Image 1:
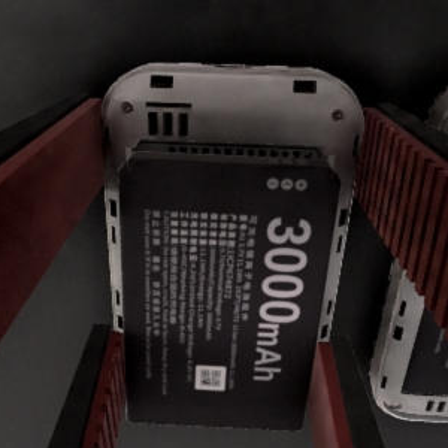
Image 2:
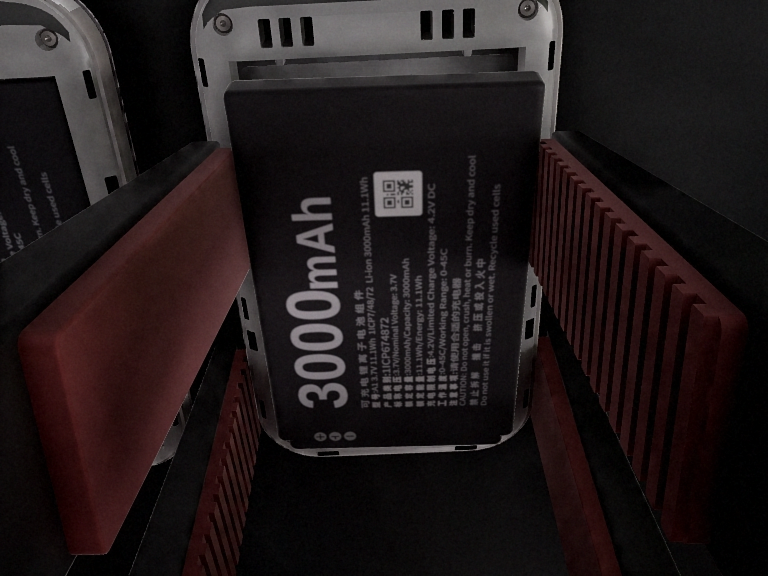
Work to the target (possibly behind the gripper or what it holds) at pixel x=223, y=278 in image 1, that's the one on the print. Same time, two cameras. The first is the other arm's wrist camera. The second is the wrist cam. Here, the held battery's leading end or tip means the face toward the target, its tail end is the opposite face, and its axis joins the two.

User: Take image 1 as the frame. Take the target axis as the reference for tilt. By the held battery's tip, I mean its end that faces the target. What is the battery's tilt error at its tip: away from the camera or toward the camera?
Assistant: The tip is off by 2.5° away from the camera.
